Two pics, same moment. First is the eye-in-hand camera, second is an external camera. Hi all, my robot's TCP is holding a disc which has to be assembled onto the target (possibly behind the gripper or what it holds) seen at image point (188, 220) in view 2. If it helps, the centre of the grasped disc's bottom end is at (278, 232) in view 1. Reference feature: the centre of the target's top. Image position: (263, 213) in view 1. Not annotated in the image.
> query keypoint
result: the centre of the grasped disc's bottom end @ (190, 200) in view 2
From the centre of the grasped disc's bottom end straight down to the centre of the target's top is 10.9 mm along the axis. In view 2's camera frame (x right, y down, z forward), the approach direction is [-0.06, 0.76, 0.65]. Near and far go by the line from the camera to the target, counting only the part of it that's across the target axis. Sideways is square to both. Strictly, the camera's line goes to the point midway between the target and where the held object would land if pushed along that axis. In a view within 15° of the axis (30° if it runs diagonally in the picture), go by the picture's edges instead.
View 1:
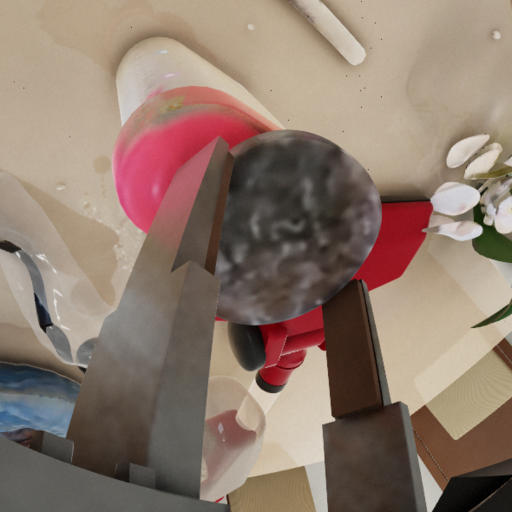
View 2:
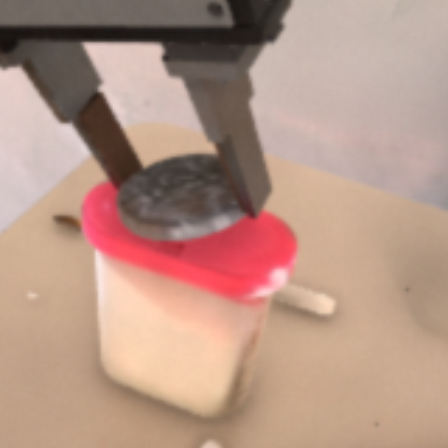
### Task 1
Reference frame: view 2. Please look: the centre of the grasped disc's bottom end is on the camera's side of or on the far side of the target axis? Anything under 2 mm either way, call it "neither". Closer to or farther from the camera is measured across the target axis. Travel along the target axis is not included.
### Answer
neither
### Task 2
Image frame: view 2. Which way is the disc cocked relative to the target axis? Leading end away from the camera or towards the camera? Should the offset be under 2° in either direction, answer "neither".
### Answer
Towards
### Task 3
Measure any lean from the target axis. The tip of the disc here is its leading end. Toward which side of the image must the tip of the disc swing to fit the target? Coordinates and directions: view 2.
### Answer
Left
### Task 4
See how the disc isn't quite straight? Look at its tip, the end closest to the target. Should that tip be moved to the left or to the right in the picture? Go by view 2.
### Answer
Left
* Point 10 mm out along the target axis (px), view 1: (275, 231)
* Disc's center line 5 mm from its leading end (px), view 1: (282, 240)
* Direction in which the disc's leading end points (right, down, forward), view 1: [-0.31, -0.51, 0.80]
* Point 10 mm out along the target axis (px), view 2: (189, 202)
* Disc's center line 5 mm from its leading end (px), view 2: (189, 191)
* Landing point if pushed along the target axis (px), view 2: (189, 219)
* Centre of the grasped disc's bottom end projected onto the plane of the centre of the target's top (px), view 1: (265, 212)
